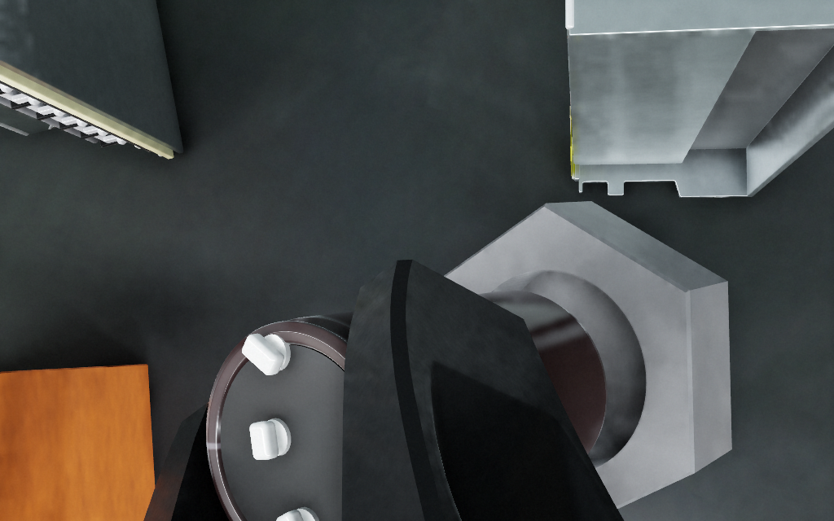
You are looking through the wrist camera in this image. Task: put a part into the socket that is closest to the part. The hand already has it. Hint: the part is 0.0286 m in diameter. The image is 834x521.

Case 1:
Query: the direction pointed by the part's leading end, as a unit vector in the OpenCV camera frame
[0.58, -0.04, 0.81]

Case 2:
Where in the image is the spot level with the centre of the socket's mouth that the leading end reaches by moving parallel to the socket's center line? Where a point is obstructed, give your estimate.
(572, 368)

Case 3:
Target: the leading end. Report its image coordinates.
(521, 385)

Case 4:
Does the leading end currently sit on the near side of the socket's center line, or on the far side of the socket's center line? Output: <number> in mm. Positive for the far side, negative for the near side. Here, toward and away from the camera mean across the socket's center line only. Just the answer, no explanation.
-4.1

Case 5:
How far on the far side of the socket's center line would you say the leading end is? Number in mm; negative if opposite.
-4.1

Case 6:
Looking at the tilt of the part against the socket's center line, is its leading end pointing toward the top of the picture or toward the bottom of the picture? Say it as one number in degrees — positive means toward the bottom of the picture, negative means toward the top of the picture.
1

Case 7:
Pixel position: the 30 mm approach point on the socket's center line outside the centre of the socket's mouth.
(444, 406)

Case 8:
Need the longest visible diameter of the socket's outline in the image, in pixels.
208 px

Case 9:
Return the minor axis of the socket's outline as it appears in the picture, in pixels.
177 px

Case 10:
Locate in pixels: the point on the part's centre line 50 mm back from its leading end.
(292, 452)

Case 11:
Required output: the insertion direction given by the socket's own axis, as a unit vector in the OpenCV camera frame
[0.59, -0.07, 0.80]

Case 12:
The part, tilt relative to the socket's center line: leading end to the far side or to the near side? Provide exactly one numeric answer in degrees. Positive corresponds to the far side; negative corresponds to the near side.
1

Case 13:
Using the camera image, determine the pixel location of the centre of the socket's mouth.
(549, 372)

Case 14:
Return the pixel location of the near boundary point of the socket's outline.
(639, 343)
